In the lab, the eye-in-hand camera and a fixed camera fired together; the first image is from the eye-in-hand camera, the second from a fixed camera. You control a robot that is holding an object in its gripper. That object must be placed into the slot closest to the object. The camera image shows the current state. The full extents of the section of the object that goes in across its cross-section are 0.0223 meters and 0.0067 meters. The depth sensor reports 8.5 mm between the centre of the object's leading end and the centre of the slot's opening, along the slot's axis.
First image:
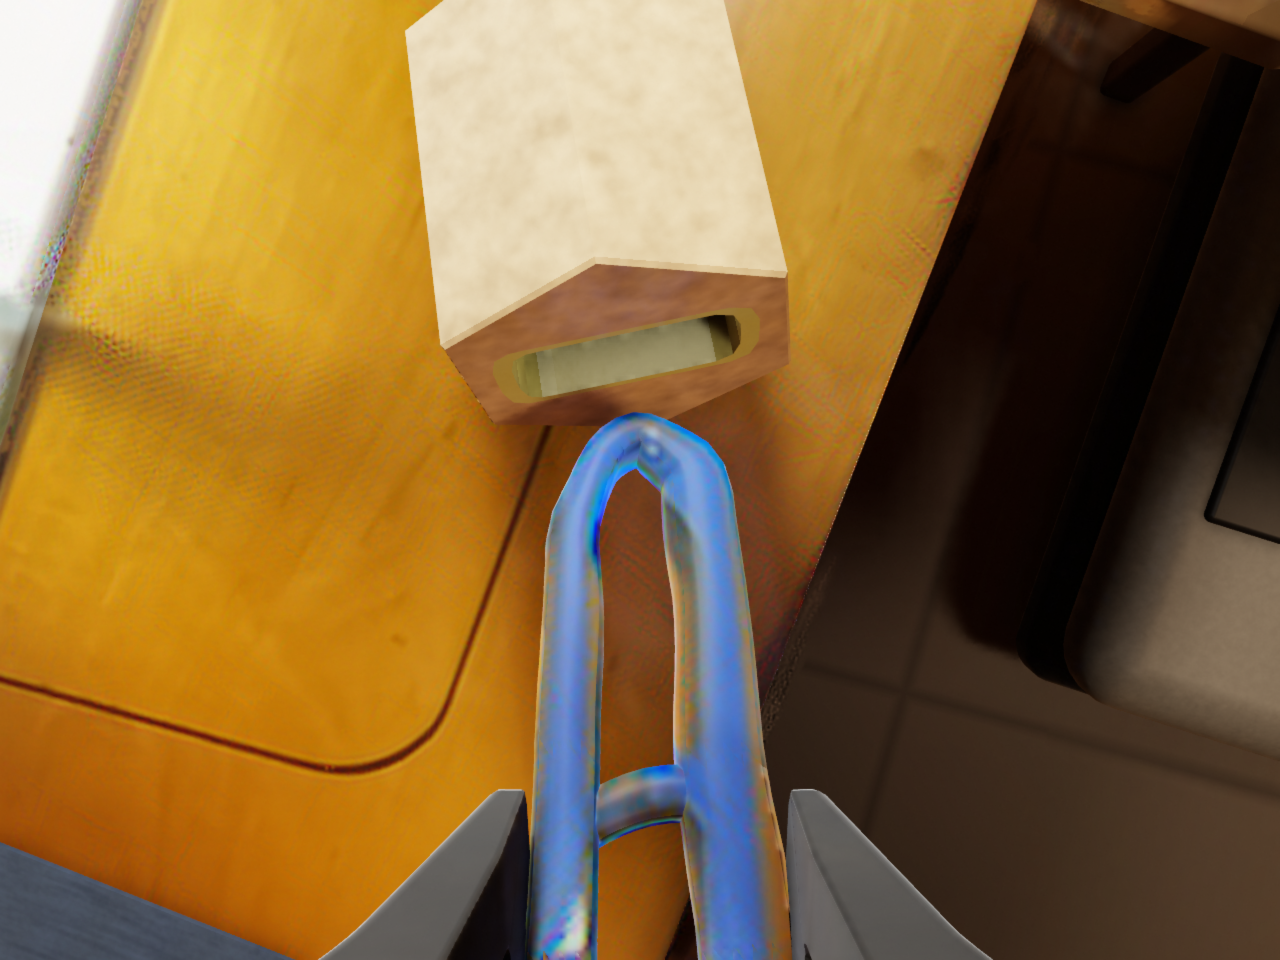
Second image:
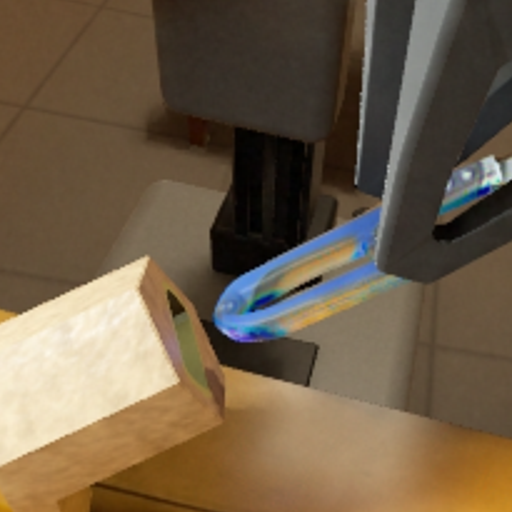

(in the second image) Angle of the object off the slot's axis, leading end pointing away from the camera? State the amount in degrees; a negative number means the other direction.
11

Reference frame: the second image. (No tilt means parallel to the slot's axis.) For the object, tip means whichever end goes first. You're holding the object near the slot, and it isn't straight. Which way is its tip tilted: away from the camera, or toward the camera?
away

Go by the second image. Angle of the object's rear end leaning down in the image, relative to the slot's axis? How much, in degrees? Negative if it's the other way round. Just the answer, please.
0

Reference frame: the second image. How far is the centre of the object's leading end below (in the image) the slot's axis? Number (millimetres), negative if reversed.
0.1

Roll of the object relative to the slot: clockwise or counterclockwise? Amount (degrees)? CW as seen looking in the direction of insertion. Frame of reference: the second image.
clockwise, 9 degrees

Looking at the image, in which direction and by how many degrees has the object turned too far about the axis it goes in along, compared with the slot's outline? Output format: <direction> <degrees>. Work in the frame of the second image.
clockwise 9

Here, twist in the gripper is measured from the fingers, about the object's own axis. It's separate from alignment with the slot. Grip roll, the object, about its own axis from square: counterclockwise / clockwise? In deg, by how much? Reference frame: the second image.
clockwise, 1 degree

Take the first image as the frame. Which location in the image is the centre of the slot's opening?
(627, 357)

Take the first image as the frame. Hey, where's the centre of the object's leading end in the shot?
(639, 422)

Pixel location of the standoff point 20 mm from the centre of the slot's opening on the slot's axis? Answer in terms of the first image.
(654, 512)

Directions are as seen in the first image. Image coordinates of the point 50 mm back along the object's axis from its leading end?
(648, 860)

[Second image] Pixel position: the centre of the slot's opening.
(186, 338)

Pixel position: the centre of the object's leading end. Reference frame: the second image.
(218, 323)

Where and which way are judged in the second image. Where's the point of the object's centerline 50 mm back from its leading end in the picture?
(399, 240)

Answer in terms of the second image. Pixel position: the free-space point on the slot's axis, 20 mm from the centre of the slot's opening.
(260, 304)

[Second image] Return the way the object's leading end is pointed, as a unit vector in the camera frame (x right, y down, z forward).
[-0.90, 0.39, 0.17]

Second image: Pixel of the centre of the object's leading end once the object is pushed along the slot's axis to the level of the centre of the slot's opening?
(187, 338)

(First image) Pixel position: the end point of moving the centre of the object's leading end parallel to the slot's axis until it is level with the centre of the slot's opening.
(628, 357)
